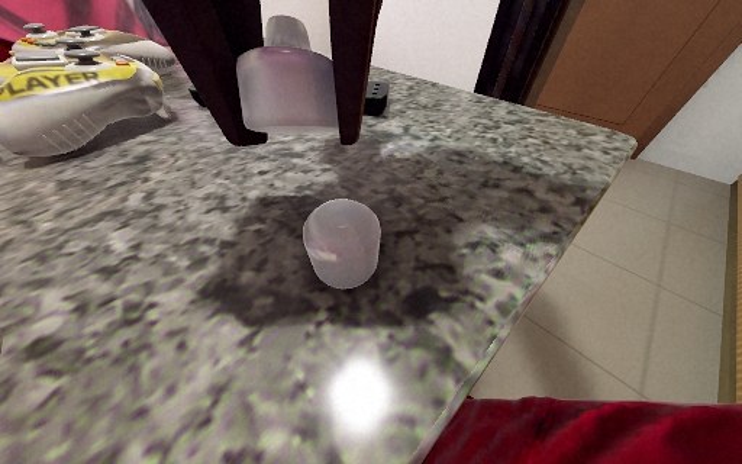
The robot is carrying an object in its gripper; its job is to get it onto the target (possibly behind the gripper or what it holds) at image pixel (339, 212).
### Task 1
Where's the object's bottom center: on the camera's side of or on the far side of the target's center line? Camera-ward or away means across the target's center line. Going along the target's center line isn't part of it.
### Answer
Camera's side
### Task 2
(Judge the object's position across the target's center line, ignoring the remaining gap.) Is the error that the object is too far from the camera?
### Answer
No
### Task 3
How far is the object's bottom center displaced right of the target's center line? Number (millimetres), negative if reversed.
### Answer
-7.8
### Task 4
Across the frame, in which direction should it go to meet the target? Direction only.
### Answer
right
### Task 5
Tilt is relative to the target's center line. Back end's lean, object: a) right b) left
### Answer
a
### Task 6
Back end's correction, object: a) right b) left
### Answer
b
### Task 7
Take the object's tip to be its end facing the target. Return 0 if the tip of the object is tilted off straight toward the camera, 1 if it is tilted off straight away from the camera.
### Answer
0
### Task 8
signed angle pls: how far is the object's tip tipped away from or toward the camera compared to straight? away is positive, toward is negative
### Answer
-27°
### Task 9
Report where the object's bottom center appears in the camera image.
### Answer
[298, 130]
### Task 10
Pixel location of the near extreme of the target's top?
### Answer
[343, 229]
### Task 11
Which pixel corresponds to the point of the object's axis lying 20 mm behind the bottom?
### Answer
[286, 28]
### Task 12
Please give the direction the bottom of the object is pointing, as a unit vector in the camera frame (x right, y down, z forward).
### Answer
[0.02, 0.94, 0.33]
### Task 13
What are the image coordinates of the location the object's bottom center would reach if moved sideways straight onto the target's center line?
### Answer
[328, 121]
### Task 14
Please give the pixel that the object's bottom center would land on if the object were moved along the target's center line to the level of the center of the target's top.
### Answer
[318, 222]
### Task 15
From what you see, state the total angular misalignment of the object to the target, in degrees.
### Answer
28 degrees
